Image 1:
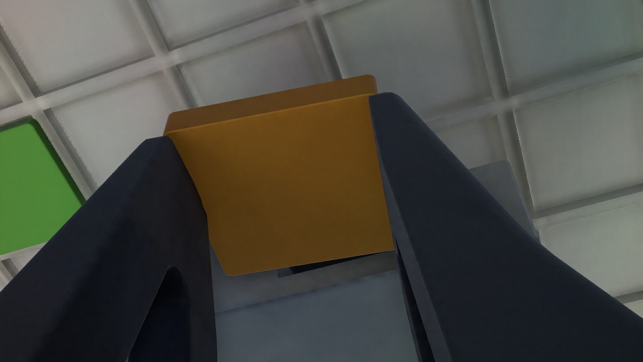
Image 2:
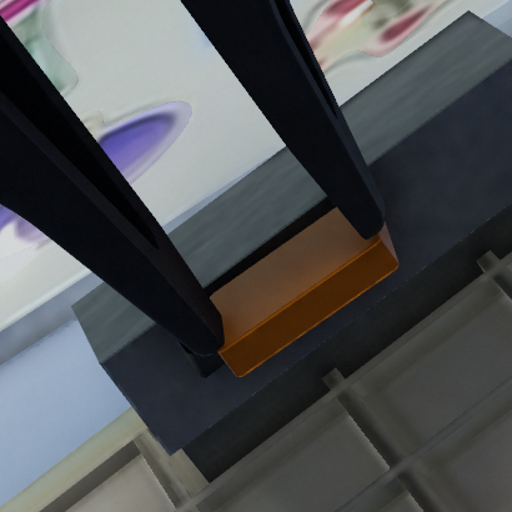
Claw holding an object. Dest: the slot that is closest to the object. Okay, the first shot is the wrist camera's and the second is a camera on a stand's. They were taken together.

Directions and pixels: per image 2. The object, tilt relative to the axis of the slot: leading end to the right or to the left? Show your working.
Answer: Leading end at [295, 255]
20 mm back along its center line: [305, 297]
If it were straight, that would be at [319, 283]
The difference has a component of 13.4 px to the left
At about 7.53 px/mm, that's 13.4 / 7.53 = 1.8 mm
Its back end leans asin(1.8 / 20) = 5° that way, so its leading end points to the right
So: right
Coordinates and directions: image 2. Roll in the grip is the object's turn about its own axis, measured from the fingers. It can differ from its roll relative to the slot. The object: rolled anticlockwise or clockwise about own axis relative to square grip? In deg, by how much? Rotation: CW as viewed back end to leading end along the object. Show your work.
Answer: Across its leading end, its midline runs from [218, 309] to [373, 200]
Square in the fingers, that would run from [219, 311] to [372, 198]
So it's rolled about 1° clockwise
So: clockwise, 1°
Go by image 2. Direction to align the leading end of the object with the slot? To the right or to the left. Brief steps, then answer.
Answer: Leading end at [295, 255], slot at [270, 300]
Gap along the axis ≈ 4.7 mm
Pushed straight in, it lands at [290, 248]
Its miss has a component of 18.9 px to the right
Scale that way ≈ 7.19 px/mm
Offset = 18.9 / 7.19 = 2.6 mm
So: left
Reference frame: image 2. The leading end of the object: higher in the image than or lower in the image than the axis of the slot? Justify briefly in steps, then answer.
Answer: Leading end at [295, 255], slot at [270, 300]
Gap along the axis ≈ 4.7 mm
Pushed straight in, it lands at [290, 248]
Its miss has a component of 51.6 px toward the top of the picture
Scale that way ≈ 7.13 px/mm
Offset = 51.6 / 7.13 = 7.2 mm
So: higher
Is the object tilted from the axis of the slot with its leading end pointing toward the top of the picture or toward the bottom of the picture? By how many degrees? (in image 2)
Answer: up, 5°
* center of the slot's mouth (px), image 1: [363, 240]
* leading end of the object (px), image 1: [314, 251]
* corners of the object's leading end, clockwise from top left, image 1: [228, 254], [402, 225], [406, 249], [226, 278]
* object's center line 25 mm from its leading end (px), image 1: [269, 109]
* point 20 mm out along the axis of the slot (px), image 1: [321, 142]
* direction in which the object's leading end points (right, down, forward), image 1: [0.20, 0.74, 0.64]
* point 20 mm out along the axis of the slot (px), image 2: [293, 330]
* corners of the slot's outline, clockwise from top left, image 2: [175, 342], [338, 220], [366, 258], [203, 379]
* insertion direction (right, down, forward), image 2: [-0.12, -0.20, 0.97]
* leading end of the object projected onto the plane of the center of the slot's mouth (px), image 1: [324, 271]
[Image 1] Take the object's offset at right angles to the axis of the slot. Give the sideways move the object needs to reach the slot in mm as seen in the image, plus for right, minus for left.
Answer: +7.3 mm
